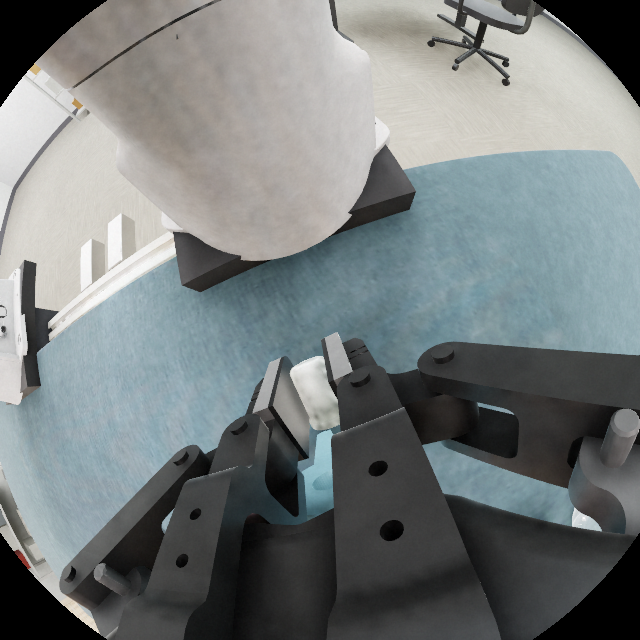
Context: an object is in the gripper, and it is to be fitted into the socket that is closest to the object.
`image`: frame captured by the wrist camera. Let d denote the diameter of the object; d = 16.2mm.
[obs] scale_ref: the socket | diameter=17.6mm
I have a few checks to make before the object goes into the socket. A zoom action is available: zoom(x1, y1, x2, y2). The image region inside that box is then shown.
zoom(250, 340, 430, 520)
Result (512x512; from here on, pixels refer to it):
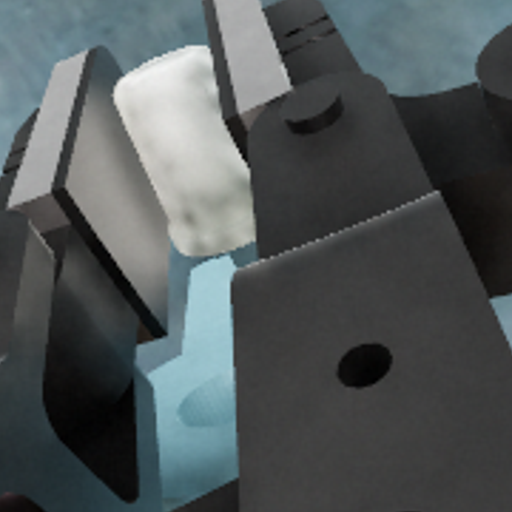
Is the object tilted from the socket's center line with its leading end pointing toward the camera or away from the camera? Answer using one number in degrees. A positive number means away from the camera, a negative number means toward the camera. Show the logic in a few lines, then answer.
If it were straight, the object would be seen about 78° from end-on
It's seen about 67° from end-on
Its rear end leans 78 - 67 = 11° toward the camera, so its leading end points away from the camera
Answer: 11
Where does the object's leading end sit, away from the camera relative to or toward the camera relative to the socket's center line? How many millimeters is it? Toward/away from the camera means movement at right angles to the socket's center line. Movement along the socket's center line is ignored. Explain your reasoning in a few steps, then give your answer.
Leading end at (234,222), socket at (235,391)
Gap along the axis ≈ 23.5 mm
Pushed straight in, it lands at (303,370)
Its miss has a component of 8.9 px toward the camera
Scale that way ≈ 2.88 px/mm
Offset = 8.9 / 2.88 = 3.1 mm
Answer: toward, 3.1 mm
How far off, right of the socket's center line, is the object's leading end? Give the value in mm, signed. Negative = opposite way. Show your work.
Leading end at (234,222), socket at (235,391)
Gap along the axis ≈ 23.5 mm
Pushed straight in, it lands at (303,370)
Its miss has a component of 70.6 px right
Scale that way ≈ 7.35 px/mm
Offset = 70.6 / 7.35 = 9.6 mm
Answer: 9.6
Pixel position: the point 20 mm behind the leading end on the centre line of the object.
(169,87)
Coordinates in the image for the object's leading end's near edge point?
(248,244)
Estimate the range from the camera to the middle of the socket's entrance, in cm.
11.0 cm
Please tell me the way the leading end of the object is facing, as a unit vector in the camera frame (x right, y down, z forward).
[0.41, 0.91, 0.04]
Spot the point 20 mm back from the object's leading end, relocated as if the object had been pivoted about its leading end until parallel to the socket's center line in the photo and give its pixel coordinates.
(171,82)
